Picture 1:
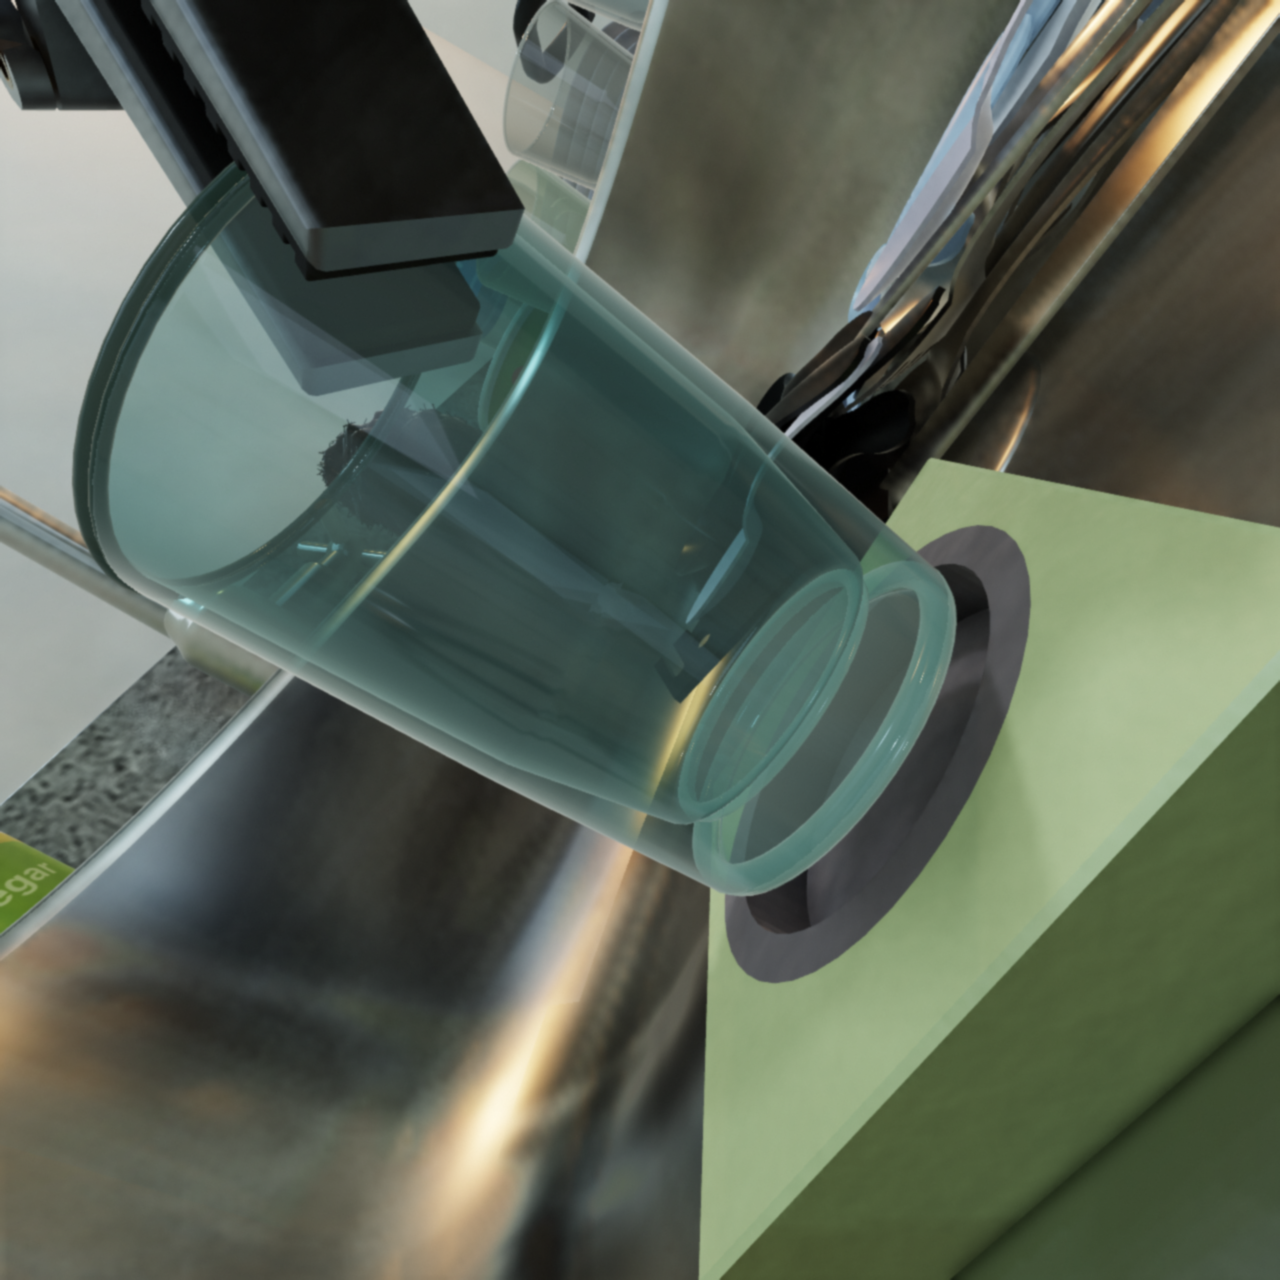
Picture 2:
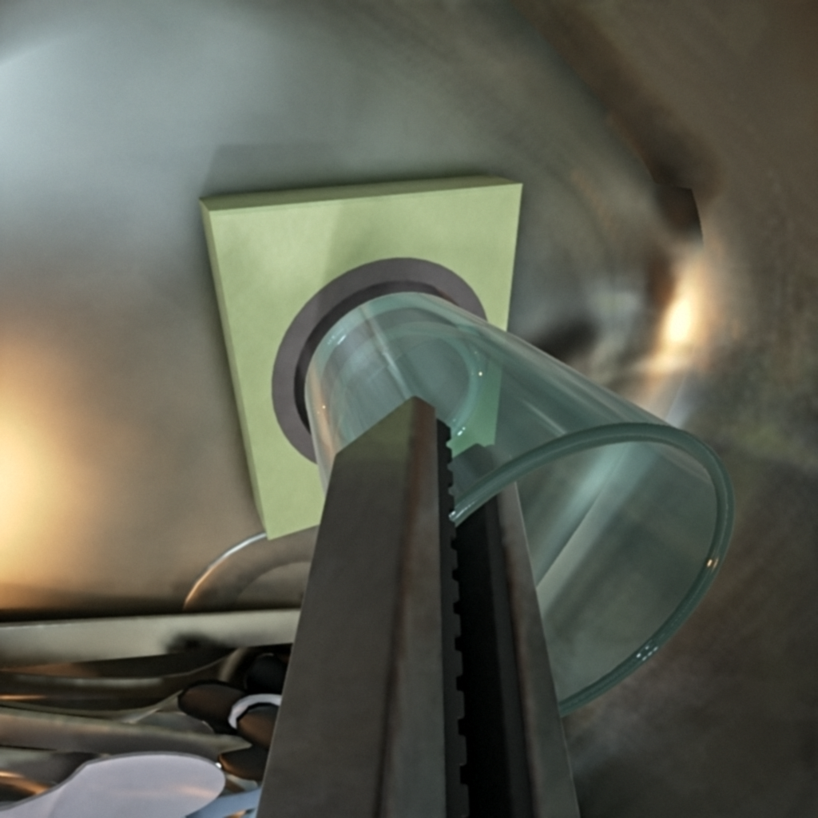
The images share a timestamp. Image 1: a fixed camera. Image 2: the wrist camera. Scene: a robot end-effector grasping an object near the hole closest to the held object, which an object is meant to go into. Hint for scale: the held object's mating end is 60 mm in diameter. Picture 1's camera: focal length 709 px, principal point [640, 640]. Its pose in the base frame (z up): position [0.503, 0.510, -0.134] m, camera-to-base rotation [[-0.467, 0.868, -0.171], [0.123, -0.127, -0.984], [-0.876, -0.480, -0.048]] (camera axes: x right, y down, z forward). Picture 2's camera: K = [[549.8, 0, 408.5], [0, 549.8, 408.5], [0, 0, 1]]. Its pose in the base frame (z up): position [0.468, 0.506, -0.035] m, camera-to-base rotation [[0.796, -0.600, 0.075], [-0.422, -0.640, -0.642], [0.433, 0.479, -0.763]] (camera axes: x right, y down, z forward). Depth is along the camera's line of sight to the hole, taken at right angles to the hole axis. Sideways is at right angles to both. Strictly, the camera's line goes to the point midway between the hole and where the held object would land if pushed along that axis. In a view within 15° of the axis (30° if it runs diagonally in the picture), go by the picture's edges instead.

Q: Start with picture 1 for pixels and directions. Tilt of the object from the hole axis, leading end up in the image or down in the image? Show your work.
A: Leading end at [819, 728]
50 mm back along its center line: [549, 546]
If it were straight, that would be at [535, 572]
The difference has a component of 28.7 px up in the image
At about 6.67 px/mm, that's 28.7 / 6.67 = 4.3 mm
Its back end leans asin(4.3 / 50) = 5° that way, so its leading end points down in the image
Answer: down
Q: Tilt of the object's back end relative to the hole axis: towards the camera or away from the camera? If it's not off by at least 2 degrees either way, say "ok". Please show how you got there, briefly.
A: If it were straight, the object would be seen about 72° from end-on
It's seen about 68° from end-on
Its back end leans 72 - 68 = 4° towards the camera, so its leading end points away from the camera
Answer: towards
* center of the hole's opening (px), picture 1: [846, 739]
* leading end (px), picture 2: [397, 381]
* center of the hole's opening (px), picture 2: [389, 375]
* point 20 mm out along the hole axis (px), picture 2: [417, 405]
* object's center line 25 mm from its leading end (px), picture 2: [426, 421]
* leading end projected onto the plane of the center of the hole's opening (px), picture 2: [391, 375]
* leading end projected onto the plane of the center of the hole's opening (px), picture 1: [844, 741]
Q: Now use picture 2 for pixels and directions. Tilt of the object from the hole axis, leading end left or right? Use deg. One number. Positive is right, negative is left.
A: 3
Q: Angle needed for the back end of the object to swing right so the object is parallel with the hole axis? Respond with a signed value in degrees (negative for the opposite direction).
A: 3
